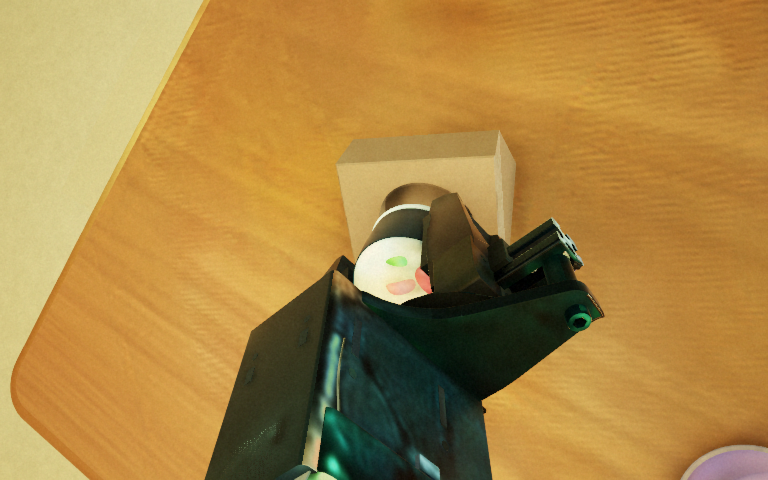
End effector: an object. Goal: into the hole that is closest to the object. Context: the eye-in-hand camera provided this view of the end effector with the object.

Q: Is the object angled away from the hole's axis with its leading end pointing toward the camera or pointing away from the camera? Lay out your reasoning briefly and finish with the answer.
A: If it were straight, the object would be seen about 32° from end-on
It's seen about 27° from end-on
Its tail end leans 32 - 27 = 5° toward the camera, so its leading end points away from the camera
Final answer: Away
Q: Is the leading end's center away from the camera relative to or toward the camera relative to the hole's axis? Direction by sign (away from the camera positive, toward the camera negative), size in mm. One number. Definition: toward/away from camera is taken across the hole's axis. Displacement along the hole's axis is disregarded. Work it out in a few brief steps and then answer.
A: Leading end at (419, 248), hole at (426, 227)
Gap along the axis ≈ 14.2 mm
Pushed straight in, it lands at (426, 228)
Its miss has a component of 0.6 px away from the camera
Scale that way ≈ 2.44 px/mm
Offset = 0.6 / 2.44 = 0.2 mm
Final answer: 0.2
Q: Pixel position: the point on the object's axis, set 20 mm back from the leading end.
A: (411, 276)
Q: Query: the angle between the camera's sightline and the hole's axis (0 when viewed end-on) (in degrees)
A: 30
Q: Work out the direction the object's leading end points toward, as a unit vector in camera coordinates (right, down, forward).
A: [0.17, -0.42, 0.89]
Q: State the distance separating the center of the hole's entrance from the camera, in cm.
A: 21.6 cm
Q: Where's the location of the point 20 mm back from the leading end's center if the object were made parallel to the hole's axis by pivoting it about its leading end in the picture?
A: (408, 280)
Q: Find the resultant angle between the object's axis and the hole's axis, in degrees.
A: 6
